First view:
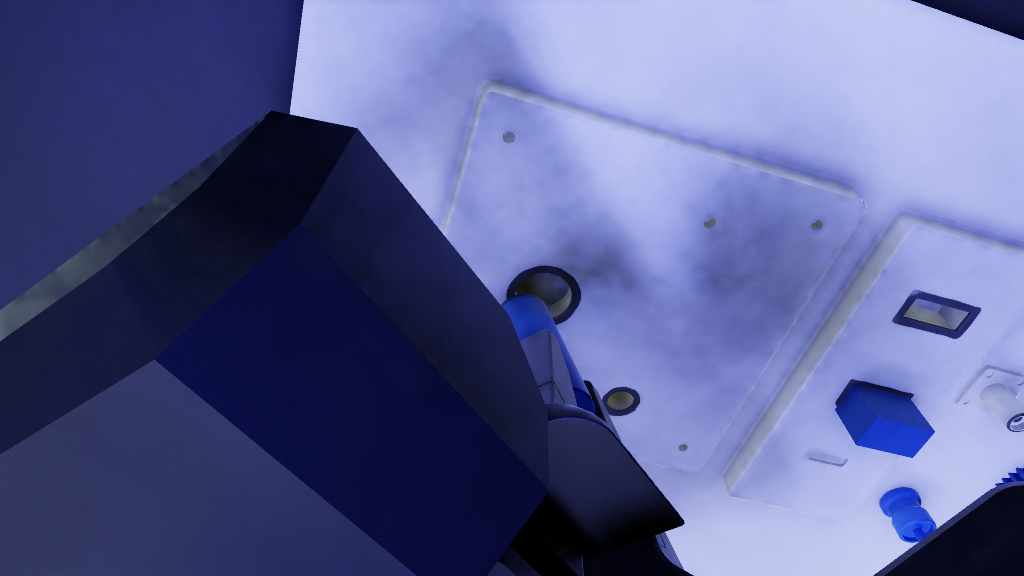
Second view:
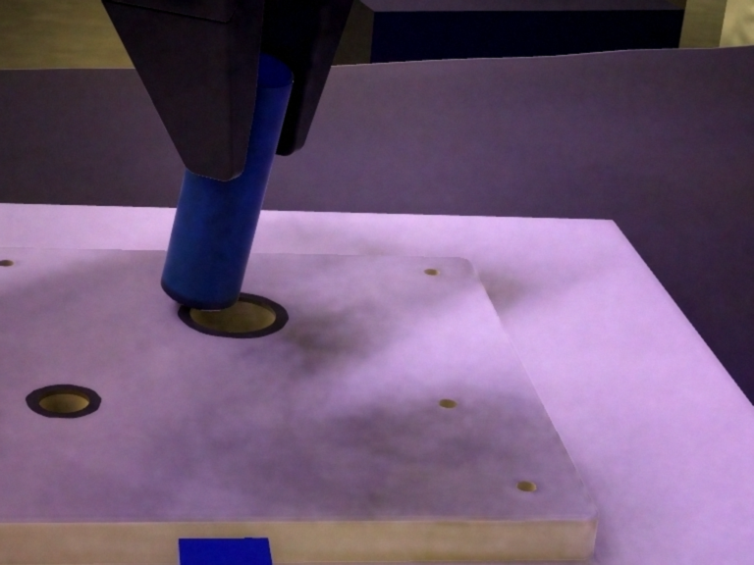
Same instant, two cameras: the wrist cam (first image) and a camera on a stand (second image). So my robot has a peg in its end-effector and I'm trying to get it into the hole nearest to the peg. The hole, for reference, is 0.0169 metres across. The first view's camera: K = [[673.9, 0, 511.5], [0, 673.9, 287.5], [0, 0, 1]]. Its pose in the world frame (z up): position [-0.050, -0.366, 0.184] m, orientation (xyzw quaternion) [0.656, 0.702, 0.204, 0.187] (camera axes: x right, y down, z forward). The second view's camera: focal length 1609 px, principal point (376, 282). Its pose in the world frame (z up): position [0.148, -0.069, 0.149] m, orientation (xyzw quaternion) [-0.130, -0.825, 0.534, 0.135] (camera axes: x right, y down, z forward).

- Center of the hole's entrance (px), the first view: (543, 297)
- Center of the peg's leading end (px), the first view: (521, 316)
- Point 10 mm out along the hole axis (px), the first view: (544, 316)
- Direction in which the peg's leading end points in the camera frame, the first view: [-0.18, -0.43, 0.88]
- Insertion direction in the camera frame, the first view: [-0.01, -0.53, 0.85]
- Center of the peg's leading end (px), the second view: (199, 290)
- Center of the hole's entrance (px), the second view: (233, 314)
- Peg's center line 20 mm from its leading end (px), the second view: (219, 204)
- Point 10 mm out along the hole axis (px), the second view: (235, 268)
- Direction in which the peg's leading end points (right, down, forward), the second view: [-0.25, 0.84, 0.48]
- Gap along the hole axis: 3 mm
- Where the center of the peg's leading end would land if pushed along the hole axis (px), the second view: (198, 303)
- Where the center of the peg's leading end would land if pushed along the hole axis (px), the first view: (521, 311)
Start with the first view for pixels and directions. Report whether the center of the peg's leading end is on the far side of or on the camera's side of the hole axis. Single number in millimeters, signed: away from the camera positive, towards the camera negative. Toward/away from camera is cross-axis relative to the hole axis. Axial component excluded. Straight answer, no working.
5
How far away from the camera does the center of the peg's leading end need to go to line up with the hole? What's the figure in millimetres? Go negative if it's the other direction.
-5
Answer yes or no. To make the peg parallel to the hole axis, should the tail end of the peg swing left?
Yes
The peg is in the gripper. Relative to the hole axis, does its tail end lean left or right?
Right
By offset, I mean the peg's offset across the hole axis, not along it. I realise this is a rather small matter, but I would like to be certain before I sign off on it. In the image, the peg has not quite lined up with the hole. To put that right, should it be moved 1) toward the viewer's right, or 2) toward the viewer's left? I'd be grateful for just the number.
1
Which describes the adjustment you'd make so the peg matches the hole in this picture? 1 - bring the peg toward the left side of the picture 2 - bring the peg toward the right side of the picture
2
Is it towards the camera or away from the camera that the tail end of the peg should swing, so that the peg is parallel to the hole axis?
Away
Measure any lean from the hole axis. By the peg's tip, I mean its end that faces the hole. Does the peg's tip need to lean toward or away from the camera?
It needs to lean toward the camera.
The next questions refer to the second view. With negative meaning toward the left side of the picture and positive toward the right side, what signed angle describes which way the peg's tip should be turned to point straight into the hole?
+9.3°
